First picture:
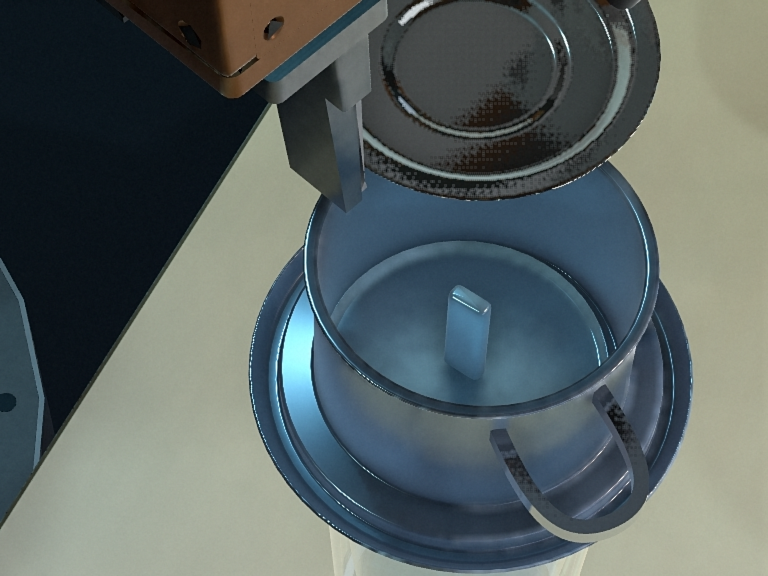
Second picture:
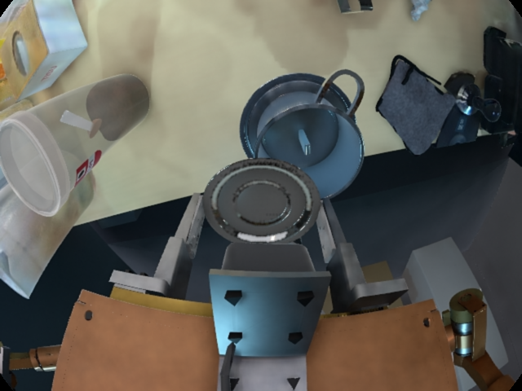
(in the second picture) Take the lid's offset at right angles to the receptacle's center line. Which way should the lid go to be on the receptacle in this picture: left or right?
right
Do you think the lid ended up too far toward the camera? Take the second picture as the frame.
No
